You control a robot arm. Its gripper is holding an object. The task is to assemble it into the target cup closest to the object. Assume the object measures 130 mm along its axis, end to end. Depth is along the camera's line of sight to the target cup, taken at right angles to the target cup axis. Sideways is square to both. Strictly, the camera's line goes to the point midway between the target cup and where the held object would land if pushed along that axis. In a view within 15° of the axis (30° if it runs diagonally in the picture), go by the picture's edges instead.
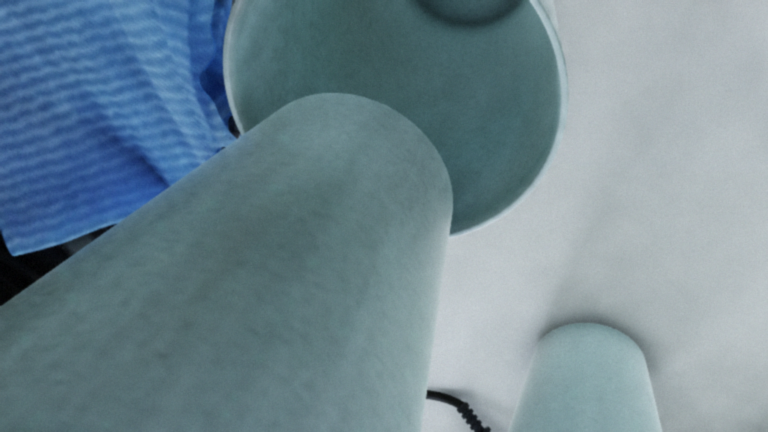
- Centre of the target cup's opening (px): (387, 98)
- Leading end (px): (351, 186)
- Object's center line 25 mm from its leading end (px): (319, 239)
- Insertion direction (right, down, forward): [0.25, -0.55, 0.80]
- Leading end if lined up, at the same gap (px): (382, 106)
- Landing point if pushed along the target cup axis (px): (356, 177)
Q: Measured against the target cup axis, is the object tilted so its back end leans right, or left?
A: Left
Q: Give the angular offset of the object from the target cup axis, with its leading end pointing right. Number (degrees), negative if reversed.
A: 2
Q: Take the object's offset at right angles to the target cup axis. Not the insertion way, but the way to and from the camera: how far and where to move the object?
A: 26.0 mm closer to the camera
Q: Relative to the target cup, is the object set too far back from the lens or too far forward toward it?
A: Too far back from the lens, 26.0 mm.
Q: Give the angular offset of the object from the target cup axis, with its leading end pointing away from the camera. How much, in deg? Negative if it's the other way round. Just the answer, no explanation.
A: -1
